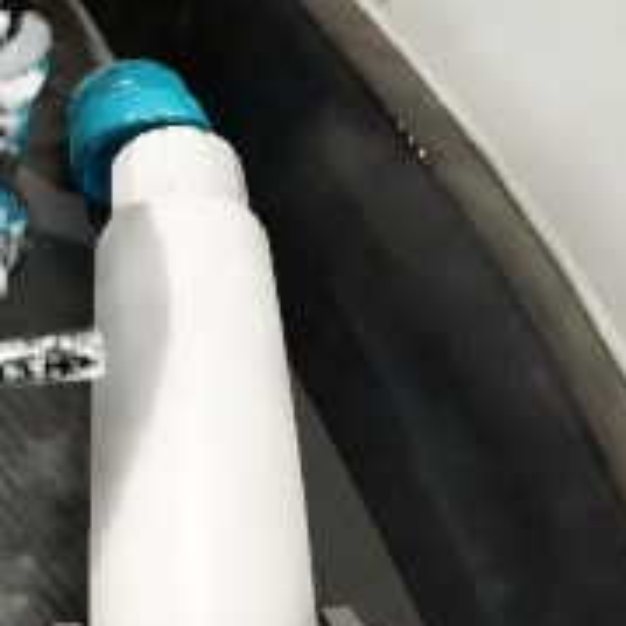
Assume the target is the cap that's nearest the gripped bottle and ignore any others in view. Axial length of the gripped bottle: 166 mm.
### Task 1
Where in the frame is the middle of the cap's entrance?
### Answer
(147, 167)
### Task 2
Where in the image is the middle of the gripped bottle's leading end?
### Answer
(176, 174)
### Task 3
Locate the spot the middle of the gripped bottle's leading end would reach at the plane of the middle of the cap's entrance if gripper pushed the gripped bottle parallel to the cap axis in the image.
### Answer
(168, 153)
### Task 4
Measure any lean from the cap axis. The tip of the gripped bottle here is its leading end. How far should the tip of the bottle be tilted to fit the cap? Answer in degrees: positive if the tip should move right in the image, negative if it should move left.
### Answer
-11°
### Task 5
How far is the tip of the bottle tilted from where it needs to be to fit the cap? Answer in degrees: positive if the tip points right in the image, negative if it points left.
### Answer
+11°
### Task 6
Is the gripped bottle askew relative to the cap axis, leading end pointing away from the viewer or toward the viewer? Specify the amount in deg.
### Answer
9 deg away
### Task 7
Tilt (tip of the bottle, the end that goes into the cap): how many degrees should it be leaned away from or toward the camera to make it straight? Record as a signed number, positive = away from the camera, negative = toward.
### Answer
-9°
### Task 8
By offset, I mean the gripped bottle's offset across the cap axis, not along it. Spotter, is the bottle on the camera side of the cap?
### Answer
Yes
